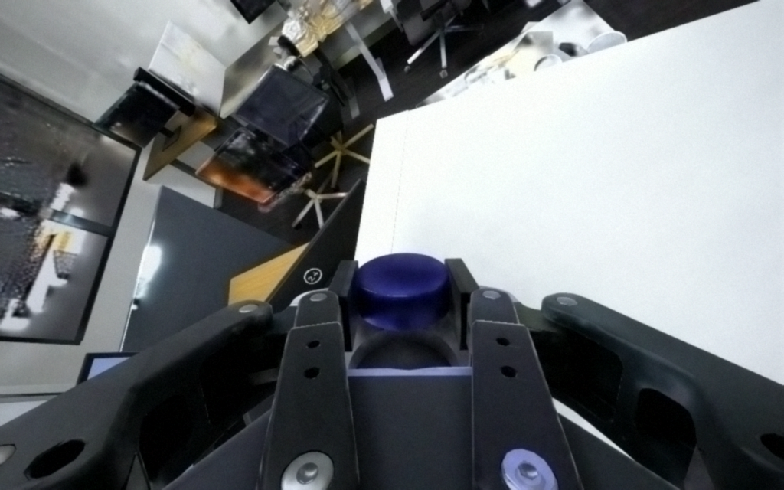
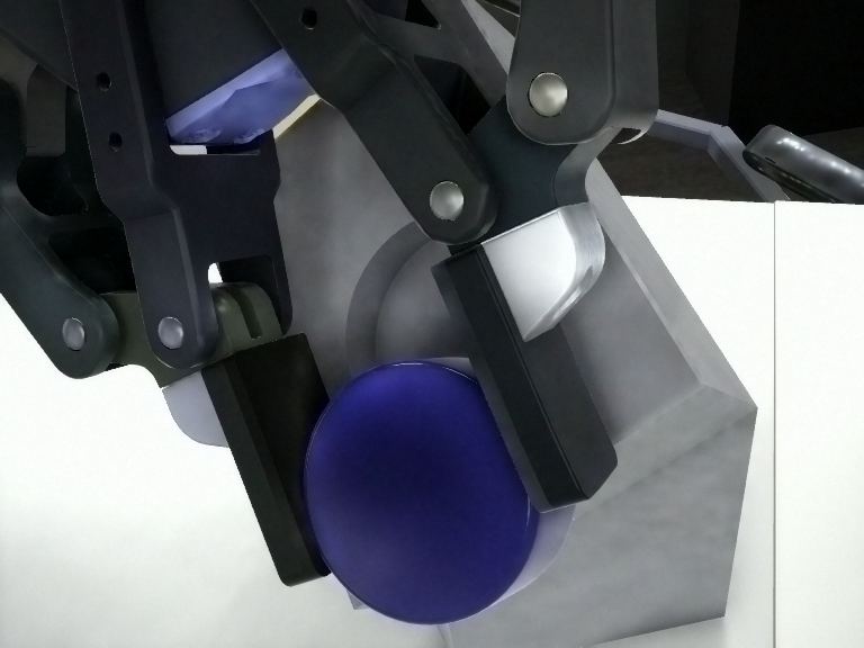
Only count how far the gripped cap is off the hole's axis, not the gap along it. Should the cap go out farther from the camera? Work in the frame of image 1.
No

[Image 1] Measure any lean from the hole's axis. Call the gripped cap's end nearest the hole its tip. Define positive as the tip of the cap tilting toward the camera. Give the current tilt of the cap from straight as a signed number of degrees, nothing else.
12
